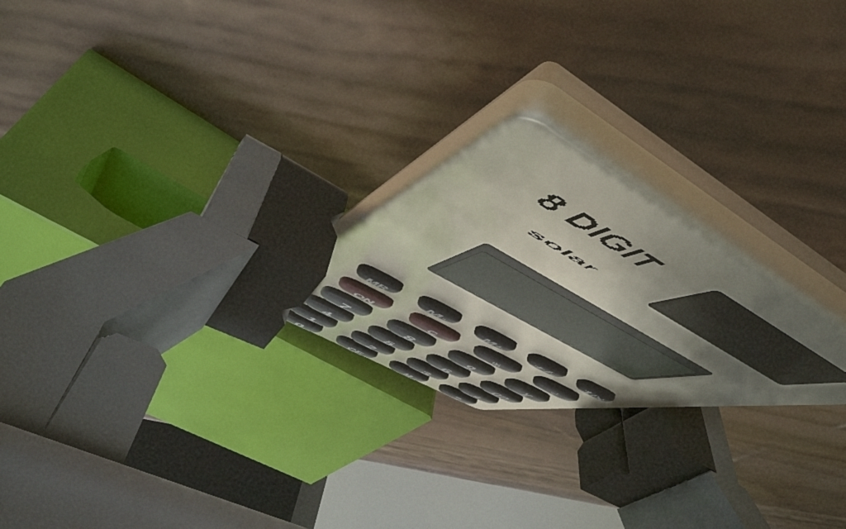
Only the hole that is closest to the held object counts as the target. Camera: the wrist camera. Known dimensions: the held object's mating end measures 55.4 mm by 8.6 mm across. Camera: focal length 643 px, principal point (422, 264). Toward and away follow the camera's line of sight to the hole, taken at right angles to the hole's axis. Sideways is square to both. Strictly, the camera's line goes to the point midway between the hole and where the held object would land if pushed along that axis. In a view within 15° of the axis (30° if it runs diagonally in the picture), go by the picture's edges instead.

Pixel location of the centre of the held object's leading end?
(371, 345)

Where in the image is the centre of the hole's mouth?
(232, 244)

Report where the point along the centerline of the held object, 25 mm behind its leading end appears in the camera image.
(432, 331)

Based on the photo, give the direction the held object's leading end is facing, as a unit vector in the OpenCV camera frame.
[-0.48, 0.19, 0.85]

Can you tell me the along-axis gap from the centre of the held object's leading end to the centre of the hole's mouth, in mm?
9

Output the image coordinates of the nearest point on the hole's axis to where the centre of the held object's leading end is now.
(250, 221)

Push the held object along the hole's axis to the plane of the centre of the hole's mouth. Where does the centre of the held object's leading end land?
(348, 362)

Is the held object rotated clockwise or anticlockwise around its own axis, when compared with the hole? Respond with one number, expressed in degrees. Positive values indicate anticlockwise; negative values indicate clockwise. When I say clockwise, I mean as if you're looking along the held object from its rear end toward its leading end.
2

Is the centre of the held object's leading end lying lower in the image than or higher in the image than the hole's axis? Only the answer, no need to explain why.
lower

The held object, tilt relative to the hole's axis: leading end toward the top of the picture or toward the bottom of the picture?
up

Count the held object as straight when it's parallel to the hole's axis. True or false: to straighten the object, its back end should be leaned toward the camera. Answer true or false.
false

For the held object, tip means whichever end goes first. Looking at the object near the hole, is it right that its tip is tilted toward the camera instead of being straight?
No

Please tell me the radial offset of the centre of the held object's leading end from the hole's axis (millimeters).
34
